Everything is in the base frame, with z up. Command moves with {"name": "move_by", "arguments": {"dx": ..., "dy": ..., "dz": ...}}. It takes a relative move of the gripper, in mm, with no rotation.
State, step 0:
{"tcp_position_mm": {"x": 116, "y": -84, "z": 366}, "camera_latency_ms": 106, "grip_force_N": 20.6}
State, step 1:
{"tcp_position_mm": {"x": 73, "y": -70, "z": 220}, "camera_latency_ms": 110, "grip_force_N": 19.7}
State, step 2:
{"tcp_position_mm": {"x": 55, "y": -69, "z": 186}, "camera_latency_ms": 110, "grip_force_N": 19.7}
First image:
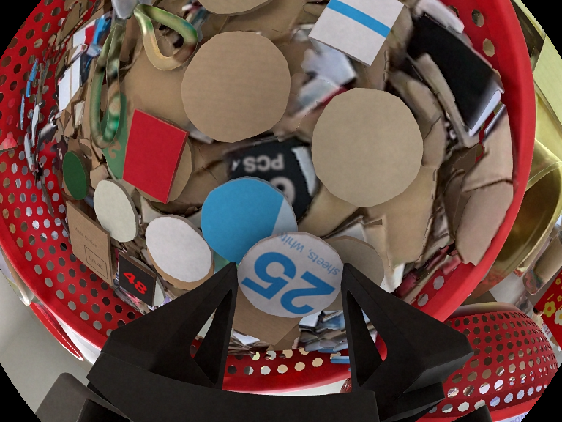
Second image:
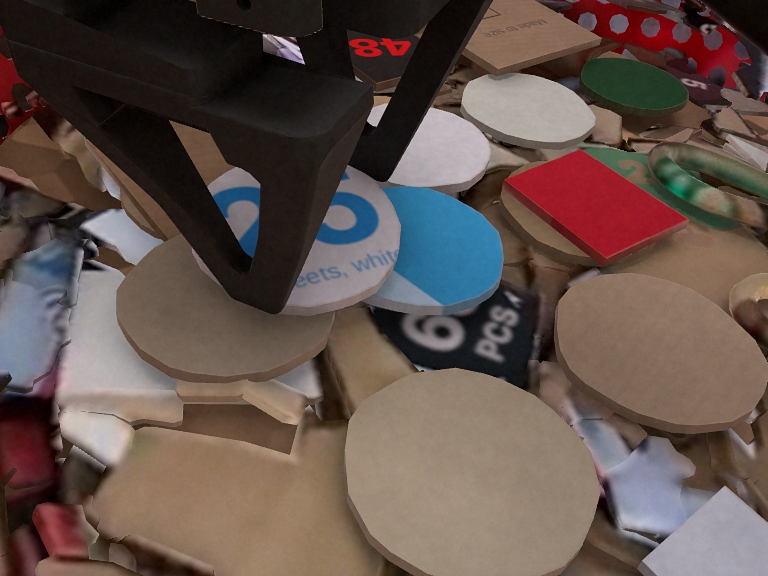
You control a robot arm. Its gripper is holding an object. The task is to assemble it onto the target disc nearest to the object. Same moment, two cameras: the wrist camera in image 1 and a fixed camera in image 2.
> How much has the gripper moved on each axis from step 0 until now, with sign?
{"x": -61, "y": 15, "z": -180}

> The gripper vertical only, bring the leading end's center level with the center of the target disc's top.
{"name": "move_by", "arguments": {"dx": 0, "dy": 0, "dz": -4}}

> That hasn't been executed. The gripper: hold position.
{"name": "move_by", "arguments": {"dx": 0, "dy": 0, "dz": 0}}
